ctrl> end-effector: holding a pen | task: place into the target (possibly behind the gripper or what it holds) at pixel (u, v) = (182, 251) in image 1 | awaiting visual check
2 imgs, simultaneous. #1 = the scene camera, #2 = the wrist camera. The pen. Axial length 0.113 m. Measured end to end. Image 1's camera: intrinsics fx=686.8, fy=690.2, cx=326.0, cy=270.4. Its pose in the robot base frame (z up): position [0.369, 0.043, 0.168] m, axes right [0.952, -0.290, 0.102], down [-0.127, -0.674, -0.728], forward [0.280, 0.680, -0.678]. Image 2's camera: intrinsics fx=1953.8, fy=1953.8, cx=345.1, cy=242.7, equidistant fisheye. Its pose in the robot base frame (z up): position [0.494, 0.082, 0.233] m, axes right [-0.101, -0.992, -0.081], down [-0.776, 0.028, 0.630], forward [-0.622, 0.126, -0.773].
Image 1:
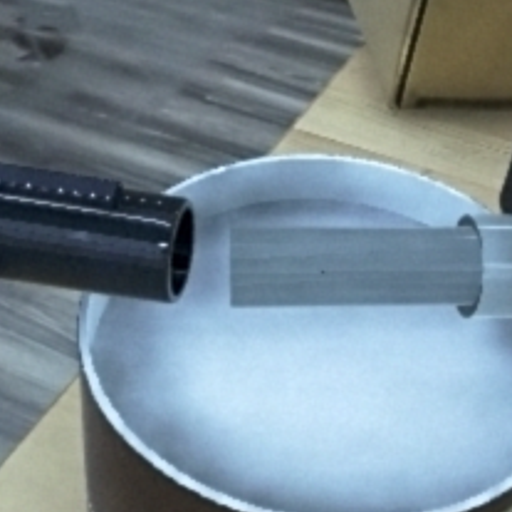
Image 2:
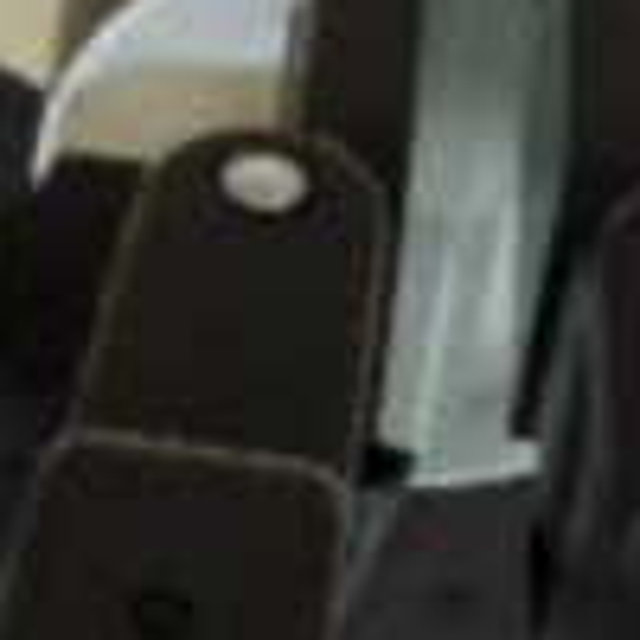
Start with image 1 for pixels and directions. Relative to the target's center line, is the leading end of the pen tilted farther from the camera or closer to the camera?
Closer
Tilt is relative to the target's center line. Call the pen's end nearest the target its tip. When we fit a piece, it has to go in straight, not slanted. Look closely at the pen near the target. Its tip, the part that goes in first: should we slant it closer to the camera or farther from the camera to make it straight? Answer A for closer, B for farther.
B
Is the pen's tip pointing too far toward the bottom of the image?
Yes
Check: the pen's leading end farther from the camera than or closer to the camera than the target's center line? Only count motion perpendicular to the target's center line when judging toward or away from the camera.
Closer
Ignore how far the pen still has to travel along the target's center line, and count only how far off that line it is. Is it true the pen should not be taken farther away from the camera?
No
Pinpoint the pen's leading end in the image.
(230,267)
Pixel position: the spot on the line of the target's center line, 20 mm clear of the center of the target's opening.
(354,277)
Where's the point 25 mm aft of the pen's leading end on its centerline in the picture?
(451,266)
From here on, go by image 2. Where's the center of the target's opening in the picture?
(351,436)
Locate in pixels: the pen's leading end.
(409,411)
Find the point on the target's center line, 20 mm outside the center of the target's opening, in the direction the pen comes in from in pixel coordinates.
(427,271)
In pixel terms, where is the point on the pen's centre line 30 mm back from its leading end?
(458,129)
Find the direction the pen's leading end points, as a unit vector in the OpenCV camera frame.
[-0.10, 0.75, 0.65]
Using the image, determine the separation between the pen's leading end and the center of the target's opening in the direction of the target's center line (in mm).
6 mm
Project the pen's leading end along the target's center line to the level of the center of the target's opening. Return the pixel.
(386,460)
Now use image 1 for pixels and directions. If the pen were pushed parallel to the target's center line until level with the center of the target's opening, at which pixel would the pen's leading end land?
(173,259)
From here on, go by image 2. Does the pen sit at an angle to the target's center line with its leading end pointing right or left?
Right
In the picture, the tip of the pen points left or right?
right
